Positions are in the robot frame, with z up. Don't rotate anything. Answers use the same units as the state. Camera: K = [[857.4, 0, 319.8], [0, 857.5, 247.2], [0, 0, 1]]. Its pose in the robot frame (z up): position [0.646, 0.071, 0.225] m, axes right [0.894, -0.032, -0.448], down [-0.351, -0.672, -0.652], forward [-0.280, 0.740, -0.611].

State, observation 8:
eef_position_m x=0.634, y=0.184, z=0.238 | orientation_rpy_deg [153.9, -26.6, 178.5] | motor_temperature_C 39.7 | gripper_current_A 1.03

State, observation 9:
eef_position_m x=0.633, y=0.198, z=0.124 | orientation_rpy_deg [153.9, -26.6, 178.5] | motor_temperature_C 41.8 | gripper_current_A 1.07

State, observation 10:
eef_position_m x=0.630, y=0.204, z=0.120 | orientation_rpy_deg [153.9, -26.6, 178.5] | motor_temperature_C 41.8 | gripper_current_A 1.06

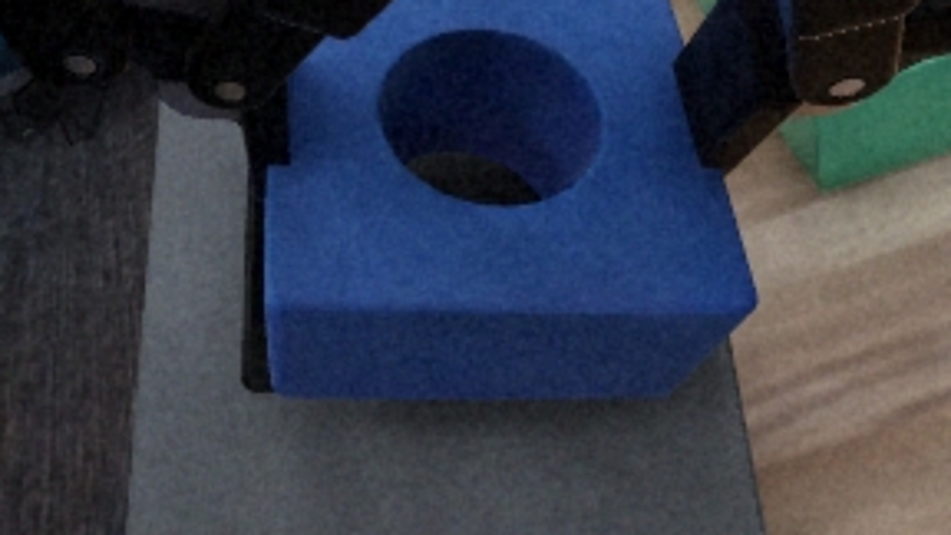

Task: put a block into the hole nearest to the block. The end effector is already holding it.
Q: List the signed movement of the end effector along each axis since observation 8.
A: x=-0.004, y=0.020, z=-0.118
